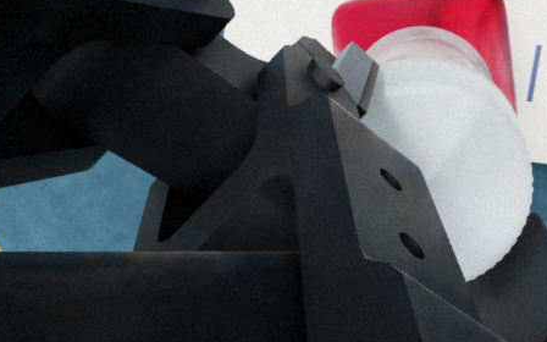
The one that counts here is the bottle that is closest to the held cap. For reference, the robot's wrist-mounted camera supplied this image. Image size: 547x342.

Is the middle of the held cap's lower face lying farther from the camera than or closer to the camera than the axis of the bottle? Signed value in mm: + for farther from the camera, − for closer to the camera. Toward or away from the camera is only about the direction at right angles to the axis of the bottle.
-2.6
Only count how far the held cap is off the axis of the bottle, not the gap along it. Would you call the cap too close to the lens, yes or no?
Yes
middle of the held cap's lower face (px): x=424, y=155
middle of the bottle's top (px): x=418, y=121
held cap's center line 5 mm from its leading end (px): x=423, y=164
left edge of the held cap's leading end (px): x=323, y=141
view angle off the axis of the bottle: 17°
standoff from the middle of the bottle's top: 30.6 mm
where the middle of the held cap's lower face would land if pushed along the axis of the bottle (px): x=429, y=112
